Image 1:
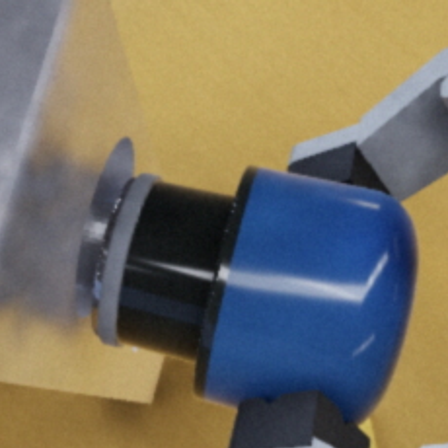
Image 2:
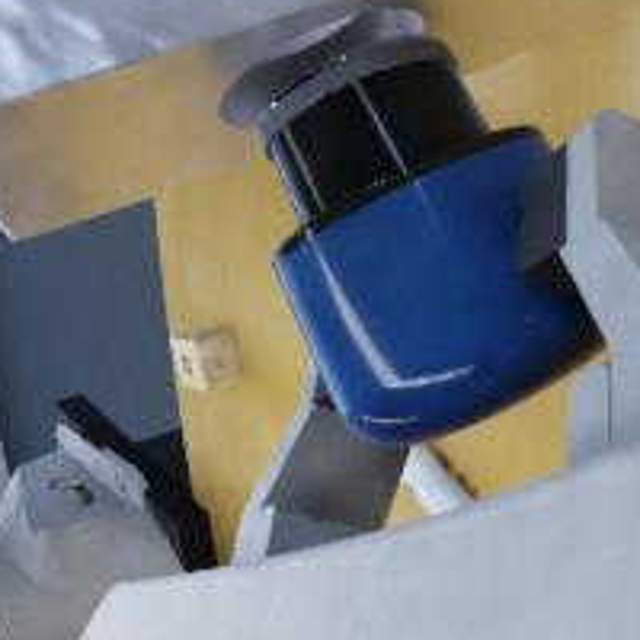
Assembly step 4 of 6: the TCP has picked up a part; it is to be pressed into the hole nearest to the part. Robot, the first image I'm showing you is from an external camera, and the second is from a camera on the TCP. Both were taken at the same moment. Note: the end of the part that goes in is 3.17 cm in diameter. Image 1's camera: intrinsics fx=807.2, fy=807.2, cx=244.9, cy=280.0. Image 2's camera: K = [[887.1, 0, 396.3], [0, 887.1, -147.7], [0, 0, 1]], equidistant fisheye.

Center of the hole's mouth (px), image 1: (106, 228)
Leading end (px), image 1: (116, 256)
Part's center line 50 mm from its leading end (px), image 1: (388, 320)
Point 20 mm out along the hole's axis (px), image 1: (216, 256)
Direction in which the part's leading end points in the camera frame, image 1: [-0.97, -0.23, 0.04]
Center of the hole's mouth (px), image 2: (323, 73)
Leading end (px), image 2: (351, 87)
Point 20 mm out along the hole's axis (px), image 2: (384, 193)
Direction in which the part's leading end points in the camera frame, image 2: [-0.44, -0.73, 0.52]
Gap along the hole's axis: 2.2 mm
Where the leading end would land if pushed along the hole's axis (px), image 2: (344, 74)
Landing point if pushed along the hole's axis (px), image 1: (104, 253)
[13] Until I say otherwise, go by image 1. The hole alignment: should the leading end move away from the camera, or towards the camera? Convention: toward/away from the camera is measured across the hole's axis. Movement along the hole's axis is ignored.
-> Towards
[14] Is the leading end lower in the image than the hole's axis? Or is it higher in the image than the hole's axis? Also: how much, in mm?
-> Lower, 4.5 mm
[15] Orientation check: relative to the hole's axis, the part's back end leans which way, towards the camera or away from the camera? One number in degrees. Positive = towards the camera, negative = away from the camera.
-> 1
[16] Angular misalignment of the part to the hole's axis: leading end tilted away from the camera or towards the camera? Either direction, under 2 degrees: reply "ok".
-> ok
